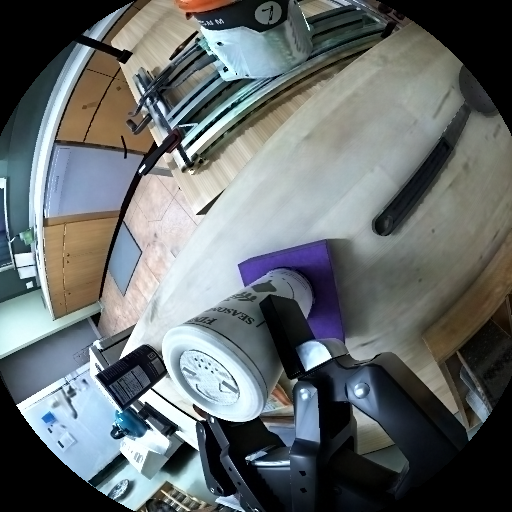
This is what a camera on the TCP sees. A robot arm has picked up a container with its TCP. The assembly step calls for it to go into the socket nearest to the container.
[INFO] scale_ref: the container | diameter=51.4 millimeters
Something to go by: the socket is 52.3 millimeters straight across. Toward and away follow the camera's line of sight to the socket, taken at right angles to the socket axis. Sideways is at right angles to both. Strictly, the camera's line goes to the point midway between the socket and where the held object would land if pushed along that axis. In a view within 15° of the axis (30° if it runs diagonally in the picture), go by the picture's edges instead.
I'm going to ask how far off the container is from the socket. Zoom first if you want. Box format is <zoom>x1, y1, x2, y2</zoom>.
<zoom>120, 240, 350, 470</zoom>
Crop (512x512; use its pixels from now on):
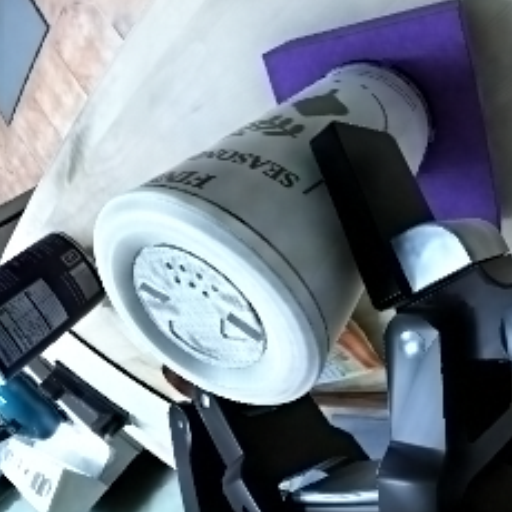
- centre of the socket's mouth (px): (369, 122)
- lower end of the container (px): (365, 127)
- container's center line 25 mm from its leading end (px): (345, 151)
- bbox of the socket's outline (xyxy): [308, 59, 435, 179]
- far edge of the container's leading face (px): (335, 175)
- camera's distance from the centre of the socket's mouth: 17.4 cm
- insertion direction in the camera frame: [0.36, -0.20, 0.91]
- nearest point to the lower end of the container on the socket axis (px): (365, 129)
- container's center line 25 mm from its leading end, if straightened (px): (348, 155)
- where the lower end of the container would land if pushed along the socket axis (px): (369, 120)
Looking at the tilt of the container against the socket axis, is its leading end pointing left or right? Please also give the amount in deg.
4° right
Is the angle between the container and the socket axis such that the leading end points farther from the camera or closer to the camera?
farther
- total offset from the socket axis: 0.8 mm
